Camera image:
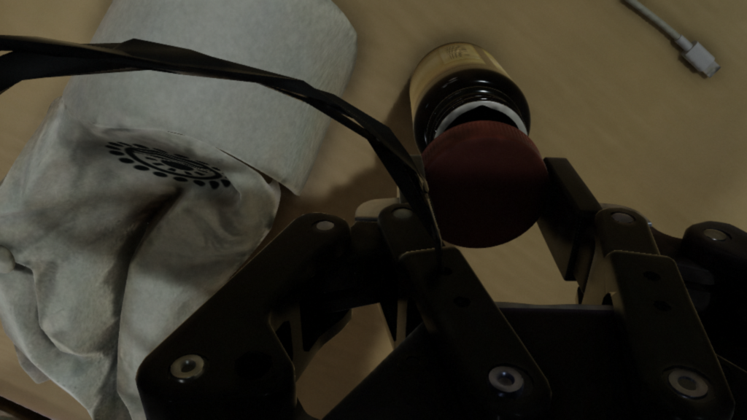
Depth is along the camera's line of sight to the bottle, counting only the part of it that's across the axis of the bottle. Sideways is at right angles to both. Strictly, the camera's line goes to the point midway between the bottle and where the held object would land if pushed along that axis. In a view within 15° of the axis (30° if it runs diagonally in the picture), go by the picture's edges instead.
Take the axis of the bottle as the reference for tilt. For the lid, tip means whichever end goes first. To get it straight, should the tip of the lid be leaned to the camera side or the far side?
Lean it 6° to the far side.
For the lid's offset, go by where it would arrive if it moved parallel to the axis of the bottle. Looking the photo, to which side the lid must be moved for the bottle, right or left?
Right
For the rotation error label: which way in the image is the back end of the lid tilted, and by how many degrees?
Left, 2°
